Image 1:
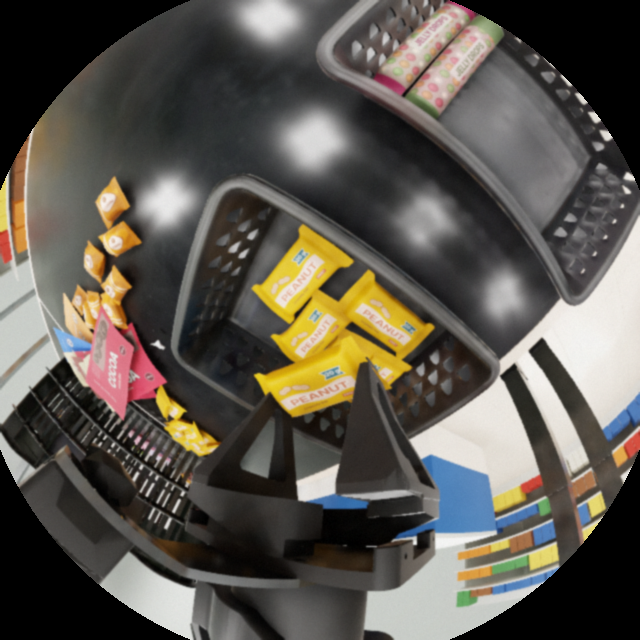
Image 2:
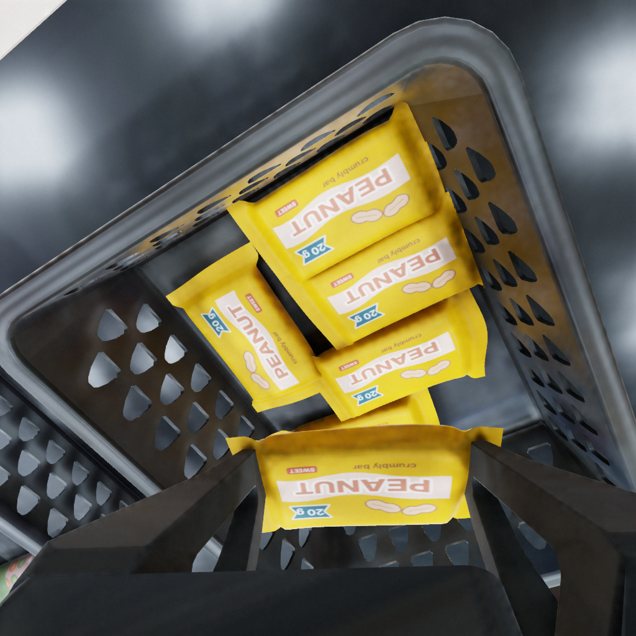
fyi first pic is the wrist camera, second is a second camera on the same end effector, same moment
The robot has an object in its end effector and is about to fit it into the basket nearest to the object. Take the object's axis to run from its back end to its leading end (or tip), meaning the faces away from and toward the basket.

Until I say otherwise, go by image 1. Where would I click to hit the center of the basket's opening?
(316, 373)

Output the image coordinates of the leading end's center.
(318, 377)

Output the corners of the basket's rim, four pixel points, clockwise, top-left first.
(227, 180), (497, 374), (361, 459), (175, 357)

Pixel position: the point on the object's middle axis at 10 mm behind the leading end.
(315, 389)

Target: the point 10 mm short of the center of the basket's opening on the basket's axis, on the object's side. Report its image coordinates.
(312, 384)

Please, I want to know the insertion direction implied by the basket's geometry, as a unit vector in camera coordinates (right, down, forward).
[0.18, -0.51, 0.84]

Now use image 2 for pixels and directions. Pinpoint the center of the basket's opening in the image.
(367, 456)

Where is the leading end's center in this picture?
(362, 462)

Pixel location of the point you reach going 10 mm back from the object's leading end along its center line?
(363, 488)

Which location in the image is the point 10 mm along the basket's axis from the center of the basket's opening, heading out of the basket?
(369, 481)

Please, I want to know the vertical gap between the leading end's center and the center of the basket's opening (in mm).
3.2 mm

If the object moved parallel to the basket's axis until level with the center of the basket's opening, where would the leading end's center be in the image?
(361, 454)

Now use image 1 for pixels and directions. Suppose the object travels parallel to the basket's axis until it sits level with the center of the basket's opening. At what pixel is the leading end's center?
(319, 373)

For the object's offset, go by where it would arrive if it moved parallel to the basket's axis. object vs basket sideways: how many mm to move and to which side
1.9 mm, left

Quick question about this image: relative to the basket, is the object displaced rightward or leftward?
It's displaced rightward.

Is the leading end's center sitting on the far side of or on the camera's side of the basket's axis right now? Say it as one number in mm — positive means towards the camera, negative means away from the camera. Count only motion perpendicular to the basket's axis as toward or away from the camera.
0.4
